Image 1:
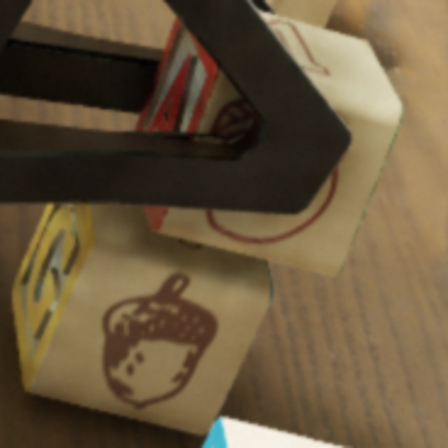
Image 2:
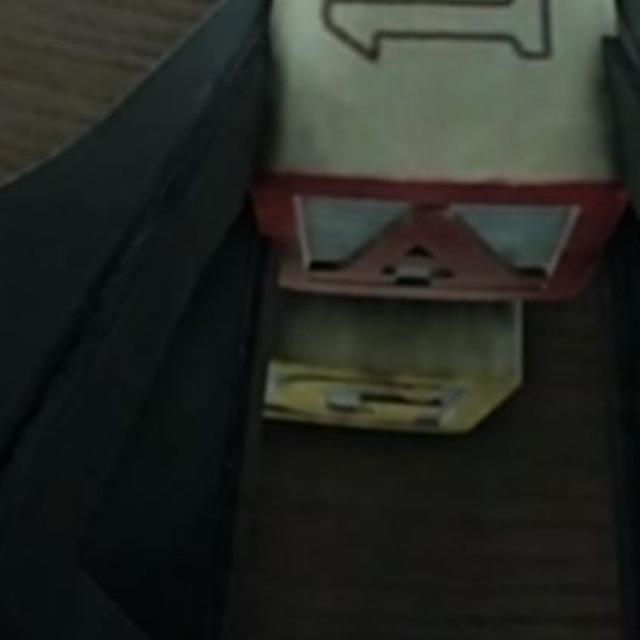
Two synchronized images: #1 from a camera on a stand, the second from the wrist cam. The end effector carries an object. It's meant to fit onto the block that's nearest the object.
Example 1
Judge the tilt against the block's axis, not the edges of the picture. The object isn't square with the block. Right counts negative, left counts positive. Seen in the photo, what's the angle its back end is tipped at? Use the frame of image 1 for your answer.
3°
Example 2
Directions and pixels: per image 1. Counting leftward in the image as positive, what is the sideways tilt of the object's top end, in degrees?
3°
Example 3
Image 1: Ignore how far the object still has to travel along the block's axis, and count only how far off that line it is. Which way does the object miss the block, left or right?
right
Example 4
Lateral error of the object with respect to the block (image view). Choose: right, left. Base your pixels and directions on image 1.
Right
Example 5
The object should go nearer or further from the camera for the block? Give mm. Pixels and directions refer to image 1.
Further, 1.2 mm.
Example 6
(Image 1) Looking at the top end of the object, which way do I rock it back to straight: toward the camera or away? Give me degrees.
Toward the camera, 7°
